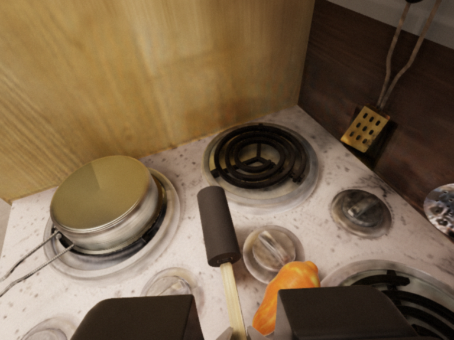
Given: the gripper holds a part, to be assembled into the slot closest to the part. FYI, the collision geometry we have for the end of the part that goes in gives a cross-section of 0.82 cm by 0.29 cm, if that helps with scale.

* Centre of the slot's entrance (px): [224, 260]
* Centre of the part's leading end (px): [225, 263]
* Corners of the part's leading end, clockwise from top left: [219, 264], [230, 261], [231, 262], [220, 266]
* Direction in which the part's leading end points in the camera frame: [-0.20, -0.74, 0.65]
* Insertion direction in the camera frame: [-0.21, -0.73, 0.65]
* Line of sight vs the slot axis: 69 deg
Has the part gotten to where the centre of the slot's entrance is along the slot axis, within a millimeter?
Yes
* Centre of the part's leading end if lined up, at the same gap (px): [225, 261]
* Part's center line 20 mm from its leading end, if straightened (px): [232, 294]
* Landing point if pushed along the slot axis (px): [225, 262]
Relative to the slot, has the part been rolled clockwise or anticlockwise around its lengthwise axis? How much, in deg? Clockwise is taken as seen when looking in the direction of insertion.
Can't tell exactly from this view: somewhere between 17 deg clockwise and 22 deg anticlockwise. A closer look or another angle would help.
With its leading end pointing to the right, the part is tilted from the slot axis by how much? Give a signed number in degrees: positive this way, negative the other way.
1
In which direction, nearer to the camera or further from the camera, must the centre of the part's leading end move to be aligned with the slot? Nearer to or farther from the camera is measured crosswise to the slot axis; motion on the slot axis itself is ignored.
Nearer
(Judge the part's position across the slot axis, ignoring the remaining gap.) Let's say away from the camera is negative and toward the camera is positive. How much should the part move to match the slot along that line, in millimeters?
+5.0 mm
